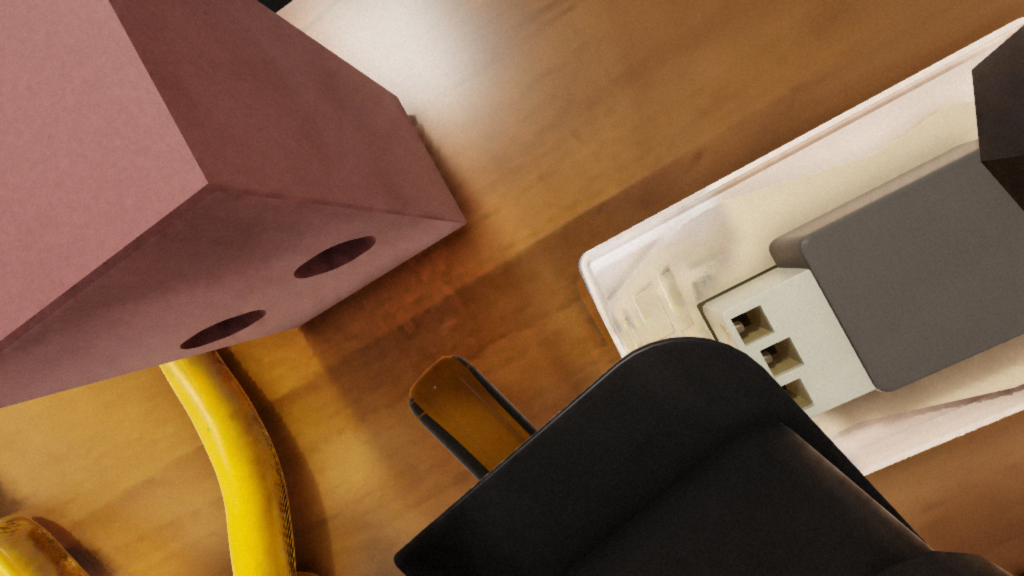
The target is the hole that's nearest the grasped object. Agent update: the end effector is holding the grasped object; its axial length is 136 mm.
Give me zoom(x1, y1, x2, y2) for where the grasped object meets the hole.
zoom(210, 210, 560, 560)
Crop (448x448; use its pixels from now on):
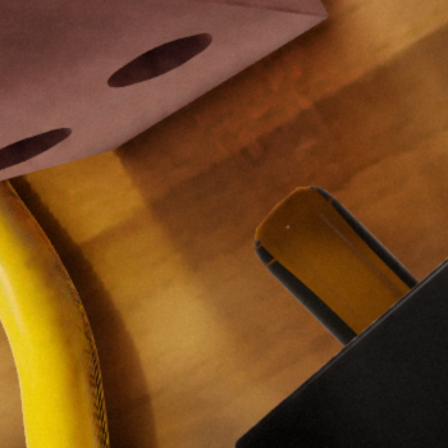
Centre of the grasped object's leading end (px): [275, 206]
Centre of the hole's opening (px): [162, 60]
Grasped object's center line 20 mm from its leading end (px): [357, 288]
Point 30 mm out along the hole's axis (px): [250, 221]
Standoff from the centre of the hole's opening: 30.0 mm
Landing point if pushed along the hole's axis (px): [189, 50]
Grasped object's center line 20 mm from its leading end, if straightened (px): [332, 310]
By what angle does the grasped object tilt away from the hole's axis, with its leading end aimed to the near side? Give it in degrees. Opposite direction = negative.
1
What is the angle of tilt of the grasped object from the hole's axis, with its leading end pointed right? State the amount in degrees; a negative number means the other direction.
-16
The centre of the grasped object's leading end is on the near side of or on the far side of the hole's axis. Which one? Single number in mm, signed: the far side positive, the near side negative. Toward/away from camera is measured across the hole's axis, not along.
1.5
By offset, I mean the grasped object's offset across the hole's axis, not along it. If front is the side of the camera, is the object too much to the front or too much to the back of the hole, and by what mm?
Too much to the back, 1.5 mm.
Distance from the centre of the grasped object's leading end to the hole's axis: 4.9 mm
